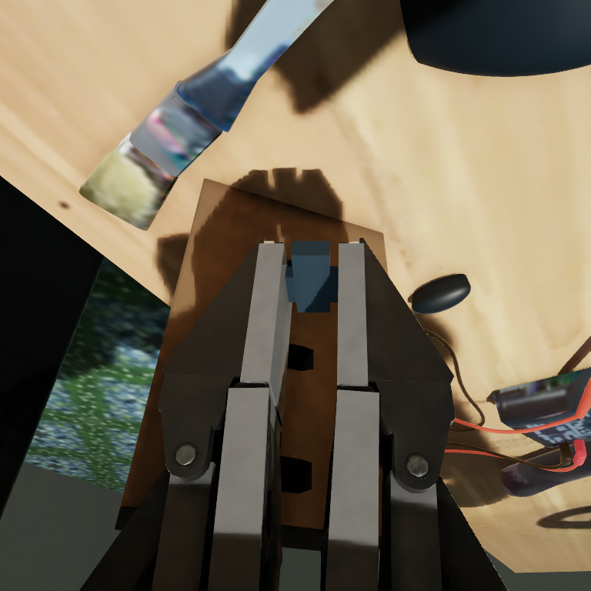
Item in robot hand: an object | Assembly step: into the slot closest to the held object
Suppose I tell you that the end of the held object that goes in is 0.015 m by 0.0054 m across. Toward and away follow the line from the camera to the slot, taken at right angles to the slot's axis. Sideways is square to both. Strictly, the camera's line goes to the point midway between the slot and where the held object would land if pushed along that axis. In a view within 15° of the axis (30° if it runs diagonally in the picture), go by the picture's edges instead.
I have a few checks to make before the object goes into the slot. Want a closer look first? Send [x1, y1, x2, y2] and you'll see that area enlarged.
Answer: [200, 210, 400, 410]
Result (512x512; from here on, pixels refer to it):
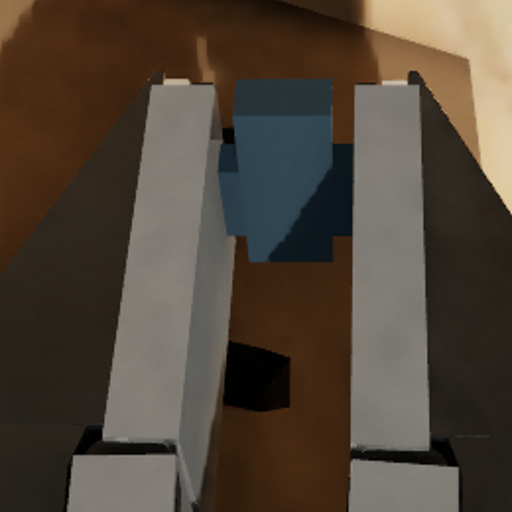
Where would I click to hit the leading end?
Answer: [291, 242]
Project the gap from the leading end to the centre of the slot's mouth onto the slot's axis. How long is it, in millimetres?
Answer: 28.3 mm
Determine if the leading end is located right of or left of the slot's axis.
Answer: Left
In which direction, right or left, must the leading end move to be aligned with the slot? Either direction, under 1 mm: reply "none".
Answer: Right
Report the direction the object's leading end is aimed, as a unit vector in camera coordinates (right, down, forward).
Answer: [0.07, 0.59, 0.80]
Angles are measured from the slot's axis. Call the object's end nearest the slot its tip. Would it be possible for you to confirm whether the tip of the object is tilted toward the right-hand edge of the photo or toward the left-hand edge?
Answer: It is tilted toward the right-hand edge.
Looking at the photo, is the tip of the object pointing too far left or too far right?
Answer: It's pointing too far right.
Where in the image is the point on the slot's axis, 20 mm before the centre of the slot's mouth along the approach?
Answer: [278, 288]
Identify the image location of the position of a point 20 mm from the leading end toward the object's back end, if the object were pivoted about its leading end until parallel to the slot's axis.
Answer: [370, 127]
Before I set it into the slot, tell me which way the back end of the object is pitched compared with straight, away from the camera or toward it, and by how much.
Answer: Toward the camera by 13°
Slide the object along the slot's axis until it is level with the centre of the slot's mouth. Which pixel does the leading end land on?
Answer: [207, 365]
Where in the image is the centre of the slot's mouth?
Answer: [220, 370]
